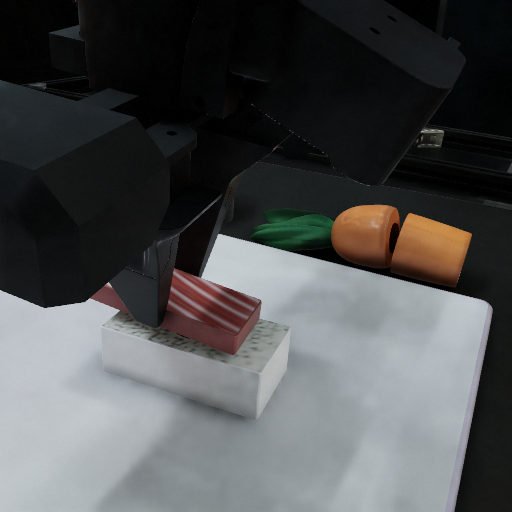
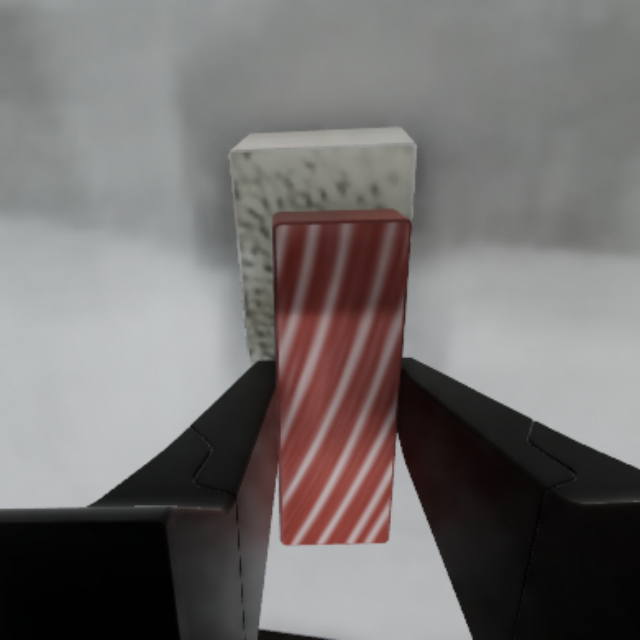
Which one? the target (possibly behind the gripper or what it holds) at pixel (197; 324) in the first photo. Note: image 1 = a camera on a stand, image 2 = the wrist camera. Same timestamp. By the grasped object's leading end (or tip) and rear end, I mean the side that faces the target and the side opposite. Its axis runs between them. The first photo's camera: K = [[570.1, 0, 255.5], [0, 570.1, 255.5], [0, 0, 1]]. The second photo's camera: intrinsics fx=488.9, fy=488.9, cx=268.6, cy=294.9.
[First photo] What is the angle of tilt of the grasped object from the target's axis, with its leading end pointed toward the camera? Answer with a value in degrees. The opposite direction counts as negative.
-9

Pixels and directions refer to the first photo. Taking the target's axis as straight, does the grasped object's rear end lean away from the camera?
No

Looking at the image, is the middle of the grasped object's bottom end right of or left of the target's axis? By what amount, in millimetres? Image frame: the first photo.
Left, 13 mm

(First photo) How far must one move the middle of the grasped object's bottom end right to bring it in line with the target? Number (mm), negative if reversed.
13

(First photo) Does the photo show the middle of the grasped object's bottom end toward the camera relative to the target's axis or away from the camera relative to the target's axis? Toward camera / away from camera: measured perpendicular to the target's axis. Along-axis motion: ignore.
Away

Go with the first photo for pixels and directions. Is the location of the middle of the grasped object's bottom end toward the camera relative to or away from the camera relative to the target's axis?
Away

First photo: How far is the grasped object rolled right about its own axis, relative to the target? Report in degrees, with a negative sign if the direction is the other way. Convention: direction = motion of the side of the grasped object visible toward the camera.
-1

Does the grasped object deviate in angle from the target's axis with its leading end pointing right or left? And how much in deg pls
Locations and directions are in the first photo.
Left, 1°
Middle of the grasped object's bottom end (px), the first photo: (165, 306)
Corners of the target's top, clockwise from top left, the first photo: (98, 324), (146, 286), (292, 324), (261, 372)
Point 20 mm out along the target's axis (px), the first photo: (198, 282)
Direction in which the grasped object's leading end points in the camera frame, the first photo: [-0.11, 0.82, 0.57]
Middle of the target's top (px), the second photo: (322, 309)
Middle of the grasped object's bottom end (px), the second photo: (331, 377)
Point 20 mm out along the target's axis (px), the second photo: (319, 358)
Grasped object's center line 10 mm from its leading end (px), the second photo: (337, 401)
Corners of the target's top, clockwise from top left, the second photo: (226, 149), (419, 141), (398, 436), (253, 430)
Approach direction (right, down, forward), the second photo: [0.13, -0.43, 0.89]
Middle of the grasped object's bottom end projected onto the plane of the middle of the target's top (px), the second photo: (331, 362)
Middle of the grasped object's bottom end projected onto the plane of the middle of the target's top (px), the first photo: (165, 318)

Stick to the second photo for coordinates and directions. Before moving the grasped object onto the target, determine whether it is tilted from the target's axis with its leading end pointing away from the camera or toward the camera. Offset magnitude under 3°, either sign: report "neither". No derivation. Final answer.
Away

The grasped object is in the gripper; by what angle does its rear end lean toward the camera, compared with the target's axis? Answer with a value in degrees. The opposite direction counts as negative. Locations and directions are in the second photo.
6
